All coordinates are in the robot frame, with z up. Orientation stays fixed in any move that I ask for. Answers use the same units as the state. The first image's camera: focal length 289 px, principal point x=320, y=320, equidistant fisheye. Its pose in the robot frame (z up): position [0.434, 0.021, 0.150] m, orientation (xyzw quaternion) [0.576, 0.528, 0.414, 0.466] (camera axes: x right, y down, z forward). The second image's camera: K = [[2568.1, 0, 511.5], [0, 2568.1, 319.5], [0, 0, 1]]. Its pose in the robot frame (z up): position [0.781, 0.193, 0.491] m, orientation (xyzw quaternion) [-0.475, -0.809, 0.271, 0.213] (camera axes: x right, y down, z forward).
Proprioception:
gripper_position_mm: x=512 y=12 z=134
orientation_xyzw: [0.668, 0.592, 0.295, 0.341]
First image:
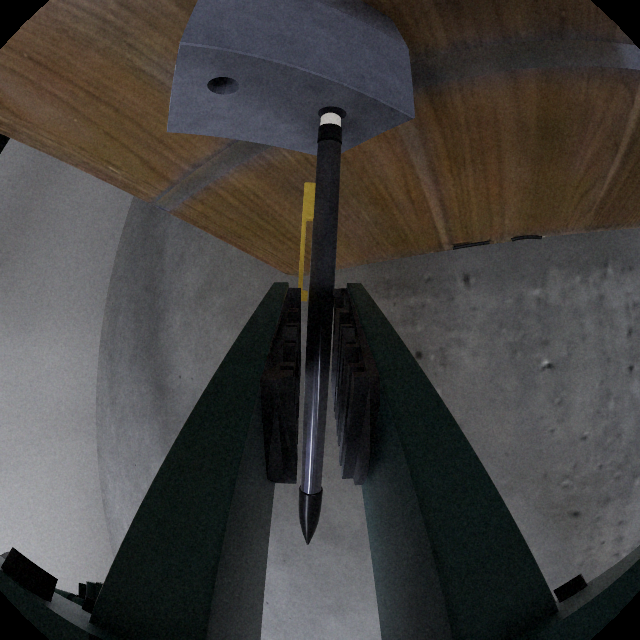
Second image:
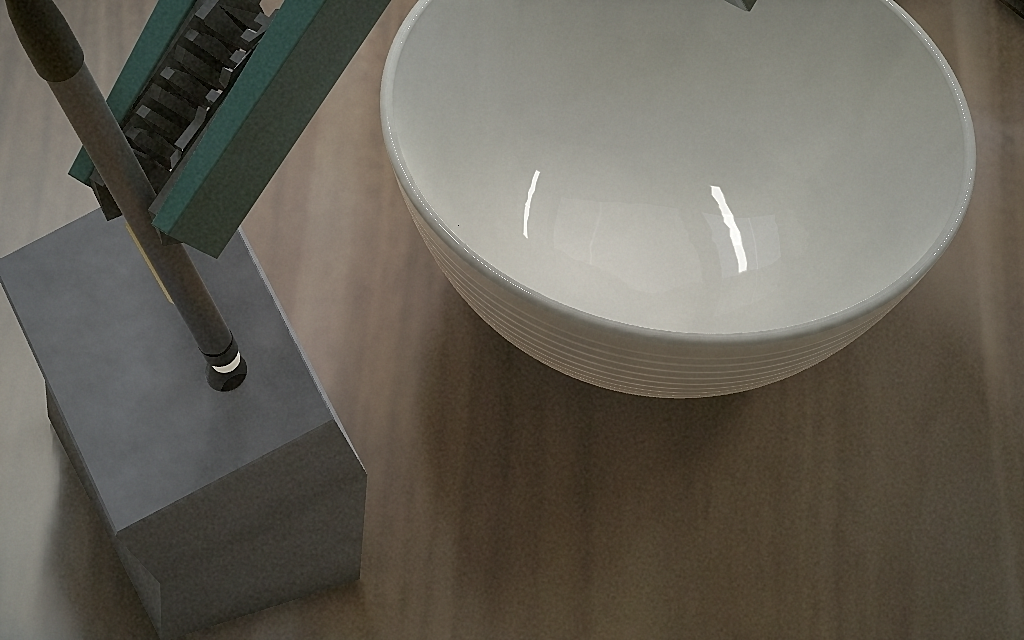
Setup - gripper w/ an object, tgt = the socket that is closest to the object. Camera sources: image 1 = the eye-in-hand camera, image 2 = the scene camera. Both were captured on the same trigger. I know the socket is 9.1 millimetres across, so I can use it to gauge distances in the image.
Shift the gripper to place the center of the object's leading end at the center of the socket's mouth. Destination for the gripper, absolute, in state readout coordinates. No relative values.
x=513 y=12 z=131

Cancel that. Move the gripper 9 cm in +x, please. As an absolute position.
x=602 y=12 z=134
